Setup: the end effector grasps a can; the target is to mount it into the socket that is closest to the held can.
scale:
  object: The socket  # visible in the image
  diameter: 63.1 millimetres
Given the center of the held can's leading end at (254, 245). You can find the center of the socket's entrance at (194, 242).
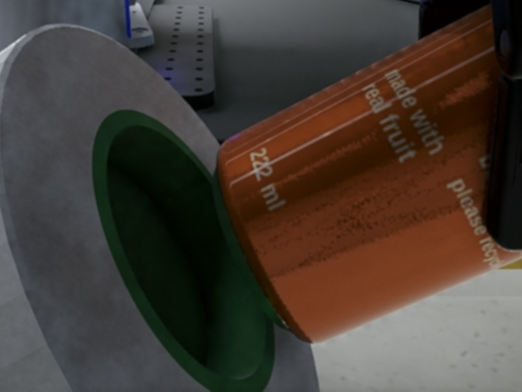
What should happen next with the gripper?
Tilt the can's rear end 2° toward the top of the picture and 4° toward the viewer, pivoting on its leading end. Shift the can 0.008 m toward the top of the picture and 0.023 m toward the viewer. Then slide it straight in.
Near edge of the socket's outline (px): (131, 270)
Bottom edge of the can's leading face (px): (294, 331)
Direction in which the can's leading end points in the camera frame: [-0.87, 0.45, 0.19]
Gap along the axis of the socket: 0.005 m
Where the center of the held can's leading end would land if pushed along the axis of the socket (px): (239, 253)
